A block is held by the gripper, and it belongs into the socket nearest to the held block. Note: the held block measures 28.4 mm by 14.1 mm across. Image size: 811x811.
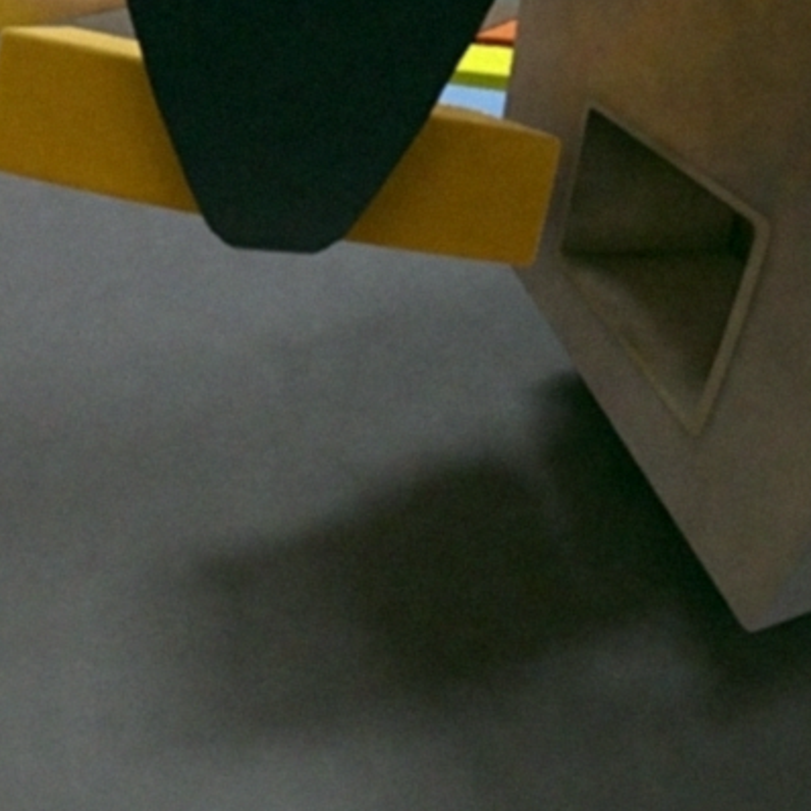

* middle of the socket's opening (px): (637, 244)
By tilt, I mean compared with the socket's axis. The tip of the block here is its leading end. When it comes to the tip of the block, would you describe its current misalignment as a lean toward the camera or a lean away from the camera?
Away
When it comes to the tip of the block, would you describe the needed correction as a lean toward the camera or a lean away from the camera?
Toward
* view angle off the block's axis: 69°
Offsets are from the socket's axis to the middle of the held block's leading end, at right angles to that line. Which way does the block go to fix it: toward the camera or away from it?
Toward the camera, 20 mm.
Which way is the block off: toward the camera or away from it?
Away from the camera, 20 mm.
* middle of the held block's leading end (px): (505, 179)
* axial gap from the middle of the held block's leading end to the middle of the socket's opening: 7 mm
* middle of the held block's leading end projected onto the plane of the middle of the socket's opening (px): (558, 180)
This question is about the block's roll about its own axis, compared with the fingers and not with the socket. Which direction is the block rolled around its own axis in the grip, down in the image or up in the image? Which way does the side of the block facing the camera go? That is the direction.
up
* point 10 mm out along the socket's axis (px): (546, 245)
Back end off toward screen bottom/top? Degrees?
Toward screen top, 7°
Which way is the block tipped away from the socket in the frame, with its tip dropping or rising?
dropping
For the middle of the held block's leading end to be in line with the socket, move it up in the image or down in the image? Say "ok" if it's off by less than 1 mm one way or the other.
down
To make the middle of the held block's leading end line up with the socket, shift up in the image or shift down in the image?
down
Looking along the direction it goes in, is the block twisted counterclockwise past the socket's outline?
Yes.
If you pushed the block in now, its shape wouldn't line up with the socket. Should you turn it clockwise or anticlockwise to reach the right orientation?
Turn it clockwise.
